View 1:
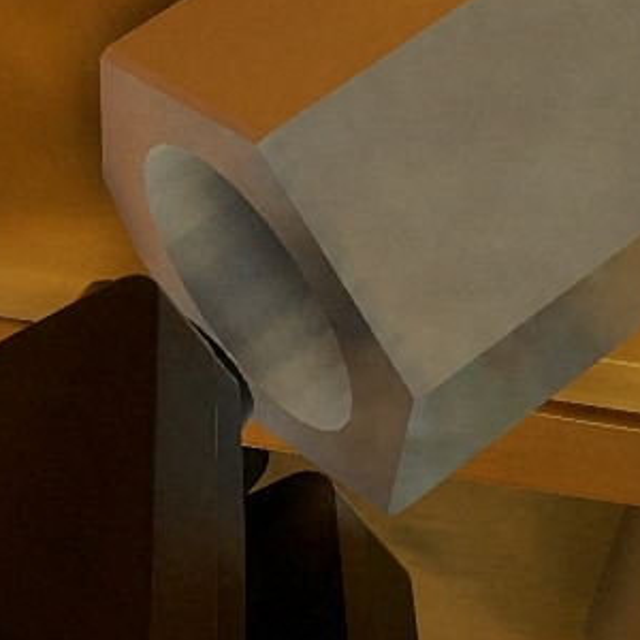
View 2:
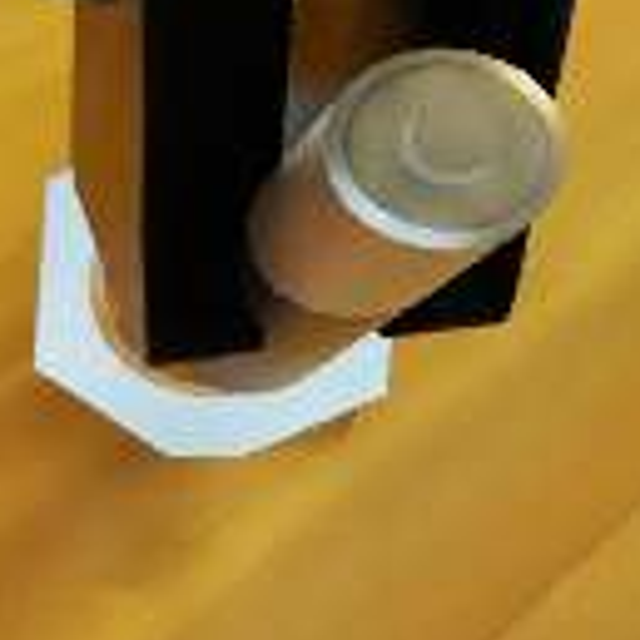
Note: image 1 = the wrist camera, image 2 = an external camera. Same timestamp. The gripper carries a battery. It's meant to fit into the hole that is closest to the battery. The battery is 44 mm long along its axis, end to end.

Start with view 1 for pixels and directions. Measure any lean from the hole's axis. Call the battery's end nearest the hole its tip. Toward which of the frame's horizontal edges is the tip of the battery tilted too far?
Toward the top edge

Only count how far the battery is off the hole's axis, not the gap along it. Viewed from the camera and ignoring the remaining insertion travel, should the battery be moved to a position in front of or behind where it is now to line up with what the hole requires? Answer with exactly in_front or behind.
in_front

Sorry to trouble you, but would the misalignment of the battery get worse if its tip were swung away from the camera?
Yes
